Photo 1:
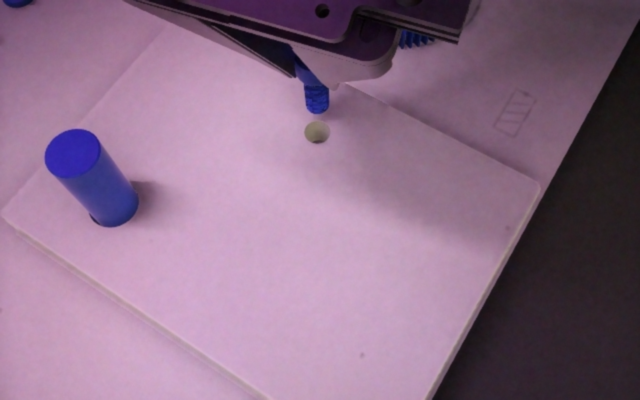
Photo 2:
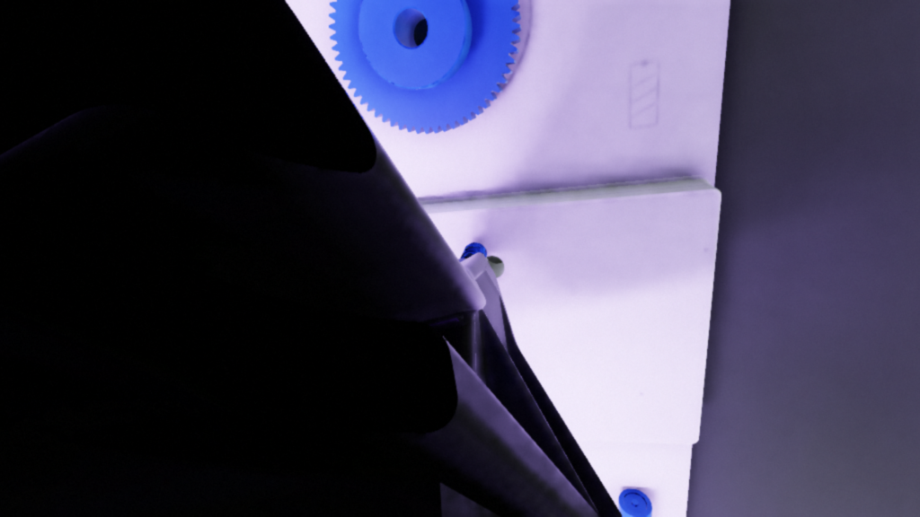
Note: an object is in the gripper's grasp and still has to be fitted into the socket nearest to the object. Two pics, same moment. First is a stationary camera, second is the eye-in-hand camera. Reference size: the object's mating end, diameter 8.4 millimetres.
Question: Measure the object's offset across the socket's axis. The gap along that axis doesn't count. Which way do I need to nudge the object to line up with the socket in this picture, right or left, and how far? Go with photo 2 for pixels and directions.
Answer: Right, 8 mm

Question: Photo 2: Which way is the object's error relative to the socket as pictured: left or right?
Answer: Left

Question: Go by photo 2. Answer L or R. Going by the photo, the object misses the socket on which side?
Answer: L

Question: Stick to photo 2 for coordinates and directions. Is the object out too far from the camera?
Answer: No

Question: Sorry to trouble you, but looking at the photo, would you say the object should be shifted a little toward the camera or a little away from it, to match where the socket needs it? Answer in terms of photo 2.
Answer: away
